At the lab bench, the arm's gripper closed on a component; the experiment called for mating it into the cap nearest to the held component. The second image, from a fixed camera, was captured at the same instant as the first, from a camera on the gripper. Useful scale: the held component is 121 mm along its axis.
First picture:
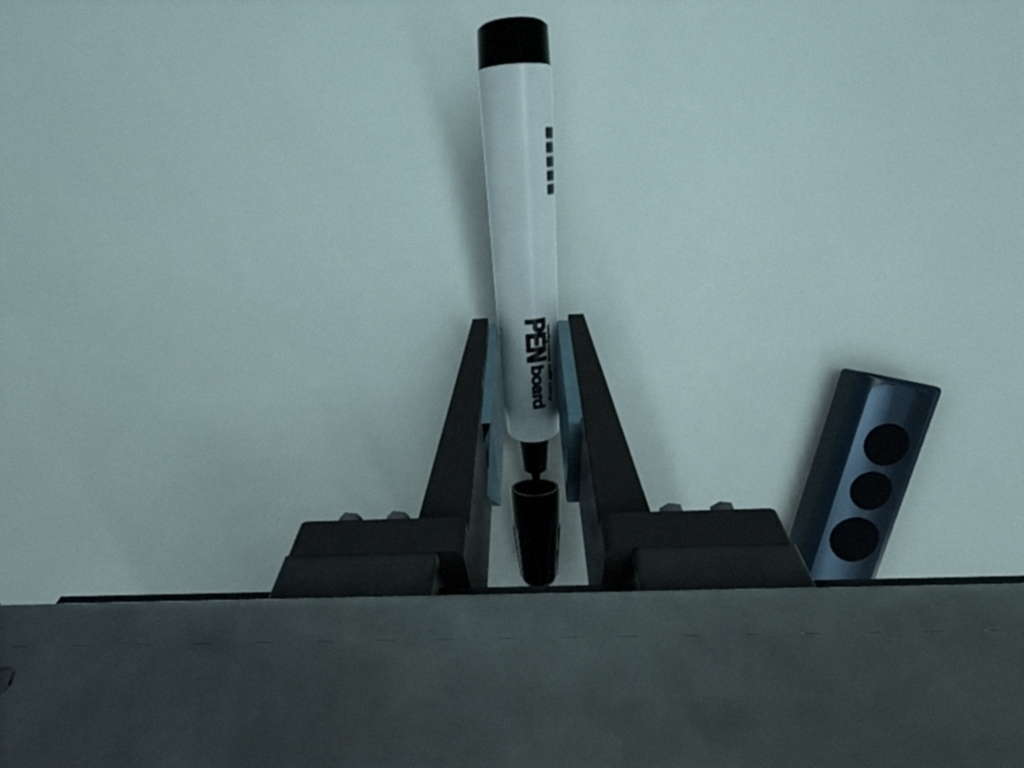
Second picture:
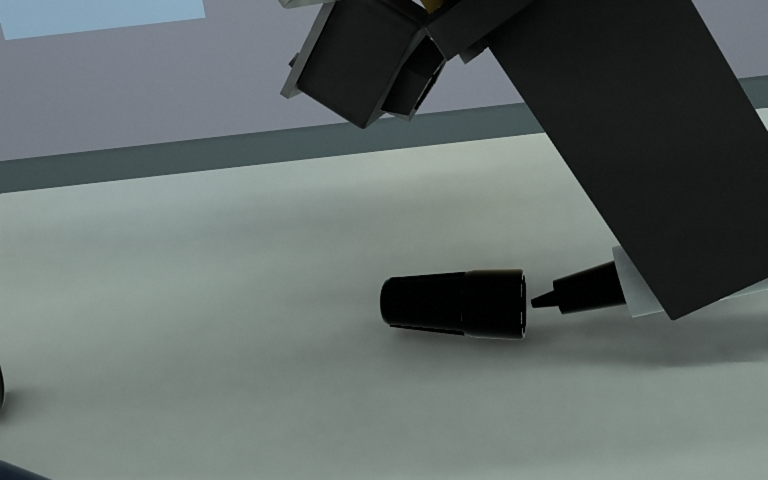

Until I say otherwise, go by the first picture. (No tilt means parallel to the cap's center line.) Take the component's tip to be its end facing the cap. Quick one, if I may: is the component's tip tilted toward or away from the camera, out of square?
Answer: Away
